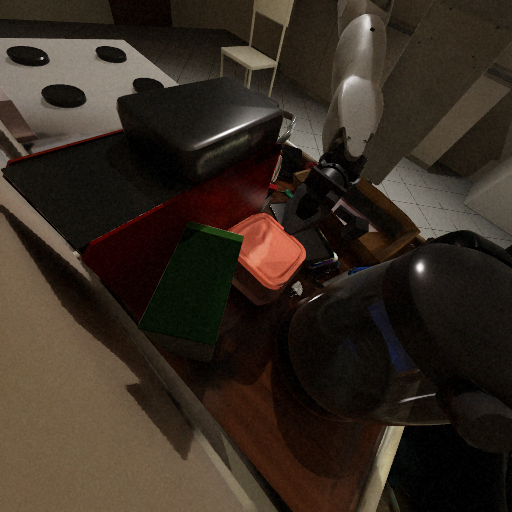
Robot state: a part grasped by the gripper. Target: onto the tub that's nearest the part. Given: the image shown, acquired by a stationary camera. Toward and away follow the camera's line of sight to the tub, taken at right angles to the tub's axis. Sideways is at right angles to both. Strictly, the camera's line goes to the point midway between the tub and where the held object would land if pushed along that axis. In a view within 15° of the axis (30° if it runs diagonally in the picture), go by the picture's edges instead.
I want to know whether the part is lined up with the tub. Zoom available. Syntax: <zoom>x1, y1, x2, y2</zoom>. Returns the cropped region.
<zoom>160, 190, 320, 350</zoom>
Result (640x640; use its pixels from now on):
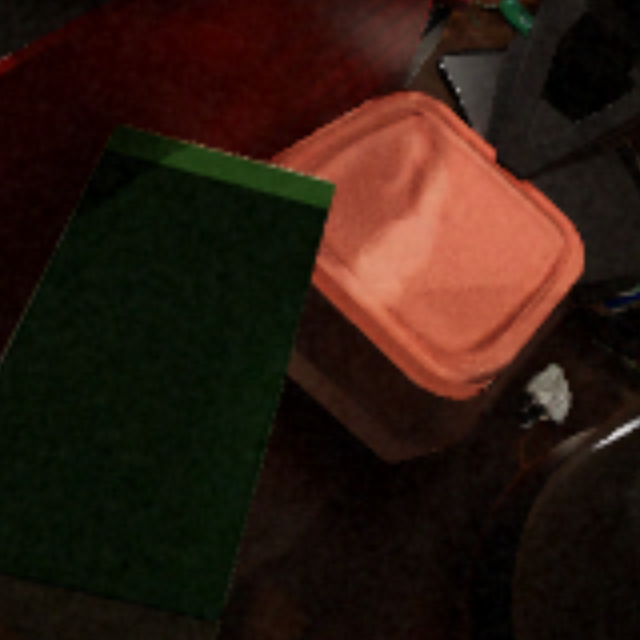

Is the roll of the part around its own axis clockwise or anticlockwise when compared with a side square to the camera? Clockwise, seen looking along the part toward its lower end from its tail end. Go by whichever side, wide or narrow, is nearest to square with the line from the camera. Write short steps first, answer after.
Across its lower end, its midline runs from (323, 134) to (533, 332)
Square to the camera, that would run from (313, 141) to (540, 322)
So it's rolled about 7° clockwise
Answer: Clockwise

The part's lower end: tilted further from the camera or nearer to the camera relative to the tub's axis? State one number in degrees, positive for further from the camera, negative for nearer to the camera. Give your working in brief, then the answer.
Lower end at (426, 231)
10 mm back along its center line: (439, 215)
If it were straight, that would be at (433, 216)
The difference has a component of 3.7 px further from the camera
At about 2.23 px/mm, that's 3.7 / 2.23 = 1.7 mm
Its tail end leans asin(1.7 / 10) = 10° that way, so its lower end points nearer to the camera
Answer: -10

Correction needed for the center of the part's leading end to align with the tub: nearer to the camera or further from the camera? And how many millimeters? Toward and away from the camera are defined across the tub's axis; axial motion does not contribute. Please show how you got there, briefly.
Lower end at (426, 231), tub at (415, 288)
Gap along the axis ≈ 17.6 mm
Pushed straight on, it lands at (415, 257)
Its miss has a component of 27.9 px further from the camera
Scale that way ≈ 2.2 px/mm
Offset = 27.9 / 2.2 = 12.7 mm
Answer: Nearer, 12.7 mm

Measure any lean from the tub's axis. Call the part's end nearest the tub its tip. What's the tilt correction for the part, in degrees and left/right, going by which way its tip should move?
10° right

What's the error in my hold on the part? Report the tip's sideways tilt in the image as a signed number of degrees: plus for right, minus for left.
-10°

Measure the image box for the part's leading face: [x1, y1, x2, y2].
[222, 86, 591, 426]

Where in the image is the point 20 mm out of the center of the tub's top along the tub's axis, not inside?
(429, 260)

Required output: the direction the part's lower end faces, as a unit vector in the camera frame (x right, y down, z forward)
[-0.42, 0.55, 0.72]

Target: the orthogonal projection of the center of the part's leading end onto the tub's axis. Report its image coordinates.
(427, 263)
